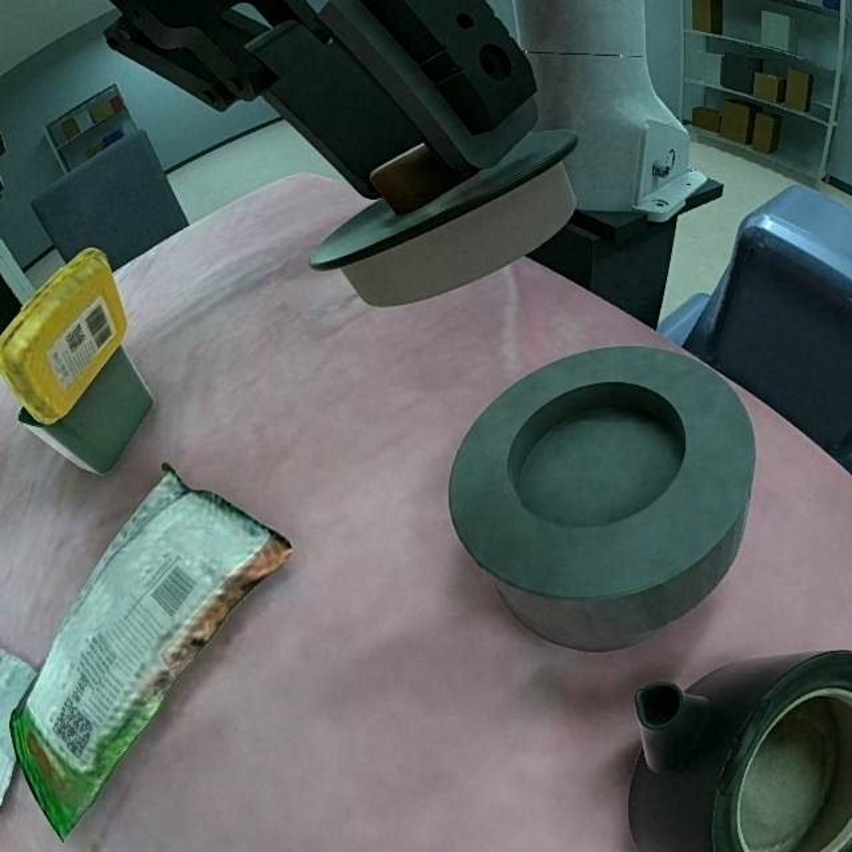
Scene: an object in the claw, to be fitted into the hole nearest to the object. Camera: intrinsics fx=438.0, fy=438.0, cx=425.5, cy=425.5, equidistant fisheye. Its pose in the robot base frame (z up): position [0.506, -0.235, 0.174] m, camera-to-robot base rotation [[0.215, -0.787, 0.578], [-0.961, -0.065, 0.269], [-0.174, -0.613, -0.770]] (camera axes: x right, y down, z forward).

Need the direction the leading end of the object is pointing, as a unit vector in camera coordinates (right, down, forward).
[0.46, 0.68, 0.57]
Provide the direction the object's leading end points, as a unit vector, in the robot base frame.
[-0.11, -0.34, -0.93]
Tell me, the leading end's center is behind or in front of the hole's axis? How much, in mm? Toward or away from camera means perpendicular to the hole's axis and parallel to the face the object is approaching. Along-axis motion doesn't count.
in front, 7.1 mm
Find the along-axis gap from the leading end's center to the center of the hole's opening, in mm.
79.6 mm
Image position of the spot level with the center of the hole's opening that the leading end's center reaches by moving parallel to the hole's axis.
(569, 472)
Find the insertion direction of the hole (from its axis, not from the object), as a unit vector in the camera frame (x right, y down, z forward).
[0.46, 0.67, 0.57]
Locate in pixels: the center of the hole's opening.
(593, 445)
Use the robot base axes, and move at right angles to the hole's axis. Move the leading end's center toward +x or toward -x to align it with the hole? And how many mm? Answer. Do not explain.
+x, 9.8 mm
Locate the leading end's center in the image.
(464, 241)
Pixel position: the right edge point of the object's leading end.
(571, 196)
